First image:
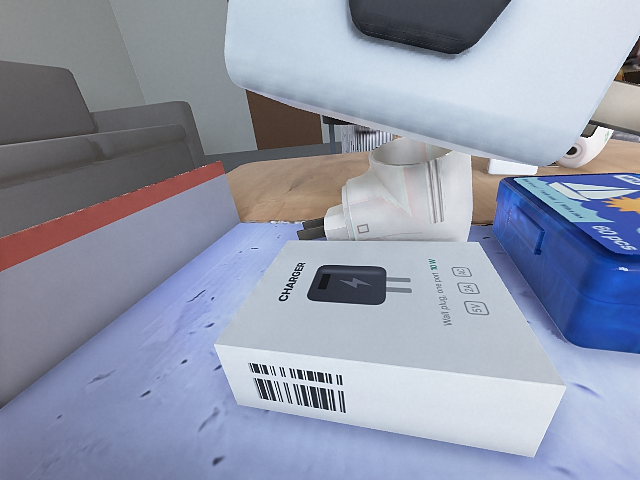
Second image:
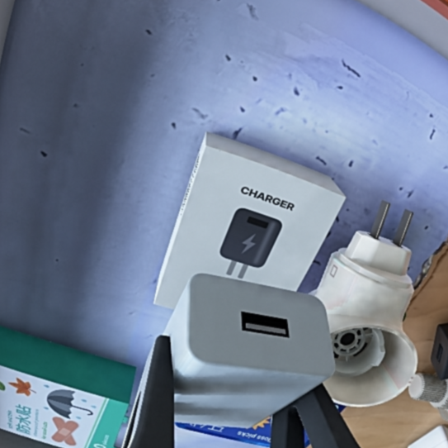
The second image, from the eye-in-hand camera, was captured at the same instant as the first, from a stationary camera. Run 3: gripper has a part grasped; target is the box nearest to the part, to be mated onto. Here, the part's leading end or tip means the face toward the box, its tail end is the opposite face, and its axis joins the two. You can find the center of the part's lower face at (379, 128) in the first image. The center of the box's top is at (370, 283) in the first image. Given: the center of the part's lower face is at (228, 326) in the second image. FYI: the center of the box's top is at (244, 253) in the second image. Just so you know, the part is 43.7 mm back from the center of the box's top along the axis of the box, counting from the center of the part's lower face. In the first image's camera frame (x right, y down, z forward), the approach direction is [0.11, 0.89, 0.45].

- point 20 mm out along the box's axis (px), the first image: (368, 222)
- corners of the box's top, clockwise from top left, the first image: (287, 239), (479, 241), (571, 389), (211, 345)
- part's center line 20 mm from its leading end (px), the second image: (230, 388)
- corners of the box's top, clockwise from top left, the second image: (205, 144), (347, 197), (271, 337), (152, 304)
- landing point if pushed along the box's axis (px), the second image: (225, 255)
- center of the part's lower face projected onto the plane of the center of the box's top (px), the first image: (381, 298)

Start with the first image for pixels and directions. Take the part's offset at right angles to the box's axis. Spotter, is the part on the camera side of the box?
Yes

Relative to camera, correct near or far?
Far

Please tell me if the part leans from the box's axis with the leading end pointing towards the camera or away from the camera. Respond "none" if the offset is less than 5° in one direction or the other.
towards

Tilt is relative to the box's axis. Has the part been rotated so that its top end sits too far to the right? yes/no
yes

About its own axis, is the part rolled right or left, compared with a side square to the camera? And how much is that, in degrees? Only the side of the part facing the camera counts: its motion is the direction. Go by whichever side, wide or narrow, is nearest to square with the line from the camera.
left, 1°
